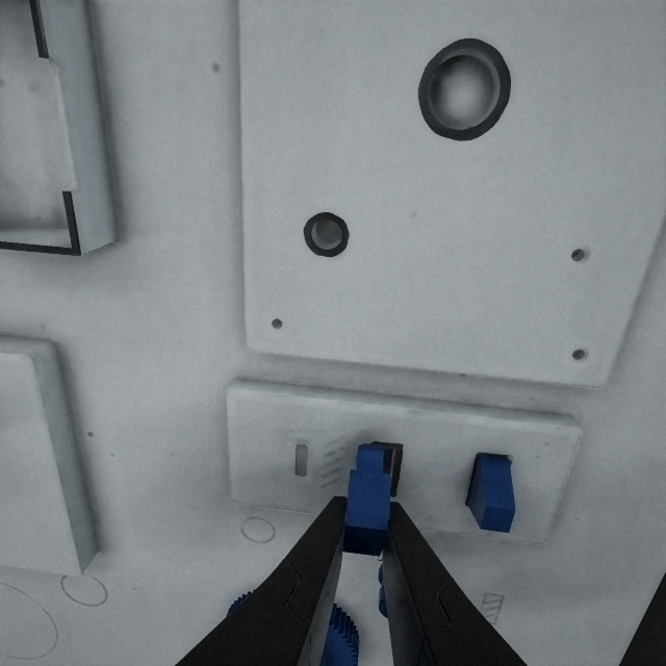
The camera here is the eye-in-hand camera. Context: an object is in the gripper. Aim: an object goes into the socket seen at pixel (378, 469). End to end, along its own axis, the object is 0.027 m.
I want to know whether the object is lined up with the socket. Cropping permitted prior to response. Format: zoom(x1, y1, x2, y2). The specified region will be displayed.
zoom(230, 350, 450, 570)
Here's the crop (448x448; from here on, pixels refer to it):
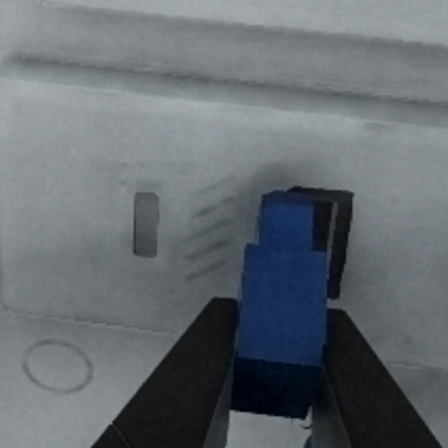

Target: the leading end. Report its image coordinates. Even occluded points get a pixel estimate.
(282, 217)

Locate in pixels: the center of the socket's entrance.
(303, 242)

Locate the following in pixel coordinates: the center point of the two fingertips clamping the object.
(283, 319)

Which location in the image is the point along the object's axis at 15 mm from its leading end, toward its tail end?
(277, 308)

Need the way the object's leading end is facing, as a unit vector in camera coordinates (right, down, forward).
[0.10, -0.72, 0.68]

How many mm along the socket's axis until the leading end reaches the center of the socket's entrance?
7.0 mm

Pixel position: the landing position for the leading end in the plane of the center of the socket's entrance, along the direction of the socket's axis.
(284, 190)

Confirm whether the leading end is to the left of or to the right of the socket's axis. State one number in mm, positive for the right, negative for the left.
-3.7

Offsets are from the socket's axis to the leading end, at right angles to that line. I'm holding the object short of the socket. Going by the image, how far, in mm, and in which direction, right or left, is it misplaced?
3.7 mm, left

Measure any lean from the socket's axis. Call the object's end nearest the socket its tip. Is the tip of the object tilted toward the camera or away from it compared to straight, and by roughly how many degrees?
Toward the camera, 23°

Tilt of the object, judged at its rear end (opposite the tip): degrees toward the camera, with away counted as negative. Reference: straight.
-23°

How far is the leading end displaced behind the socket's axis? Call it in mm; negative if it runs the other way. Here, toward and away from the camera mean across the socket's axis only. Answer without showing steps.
-10.5
